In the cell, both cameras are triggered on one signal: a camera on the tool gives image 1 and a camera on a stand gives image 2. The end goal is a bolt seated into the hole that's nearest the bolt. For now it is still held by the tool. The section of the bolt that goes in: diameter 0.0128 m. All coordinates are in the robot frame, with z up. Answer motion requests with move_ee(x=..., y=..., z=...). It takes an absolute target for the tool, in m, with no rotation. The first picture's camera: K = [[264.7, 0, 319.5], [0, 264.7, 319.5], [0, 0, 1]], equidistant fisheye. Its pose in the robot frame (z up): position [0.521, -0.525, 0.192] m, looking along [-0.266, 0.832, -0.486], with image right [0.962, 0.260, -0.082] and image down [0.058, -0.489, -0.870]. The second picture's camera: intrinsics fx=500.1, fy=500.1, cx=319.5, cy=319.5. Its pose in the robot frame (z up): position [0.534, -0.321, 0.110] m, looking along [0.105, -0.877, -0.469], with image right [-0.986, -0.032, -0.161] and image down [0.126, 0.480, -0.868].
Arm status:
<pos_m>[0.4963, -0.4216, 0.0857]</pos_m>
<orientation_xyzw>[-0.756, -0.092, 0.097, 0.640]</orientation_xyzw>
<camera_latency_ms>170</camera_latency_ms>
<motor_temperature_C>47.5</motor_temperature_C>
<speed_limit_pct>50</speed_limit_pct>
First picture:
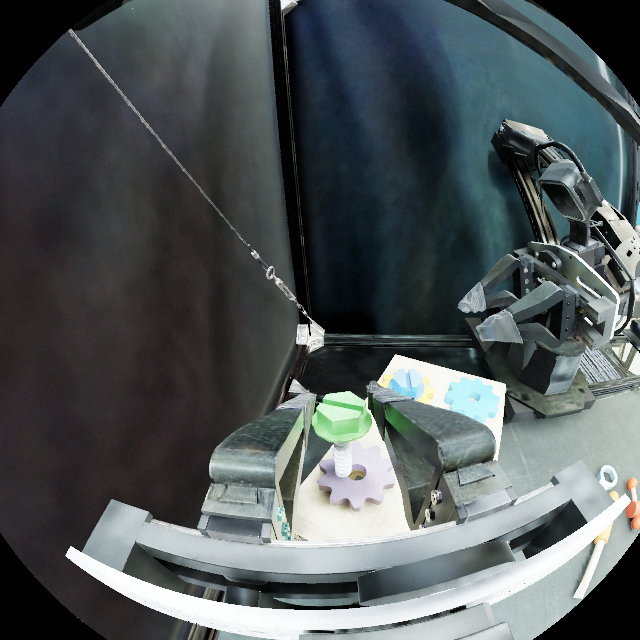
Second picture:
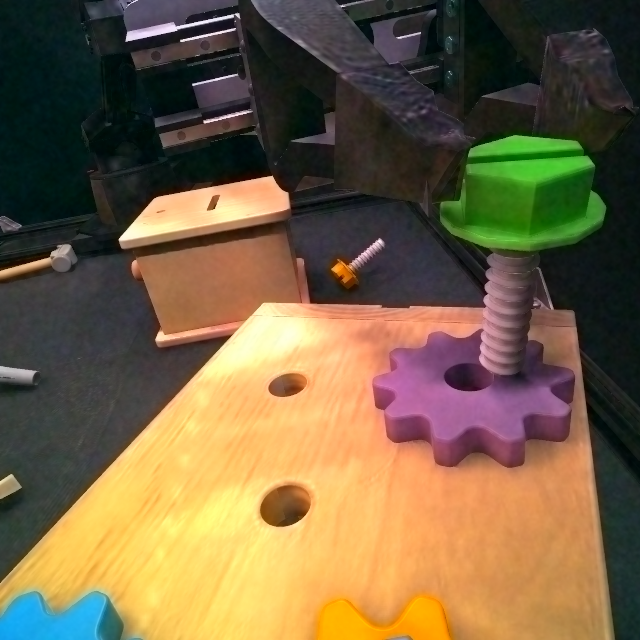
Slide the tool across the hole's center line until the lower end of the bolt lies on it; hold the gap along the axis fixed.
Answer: move_ee(x=0.5051, y=-0.4197, z=0.0857)
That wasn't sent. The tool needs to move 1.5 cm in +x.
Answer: move_ee(x=0.5113, y=-0.4216, z=0.0857)
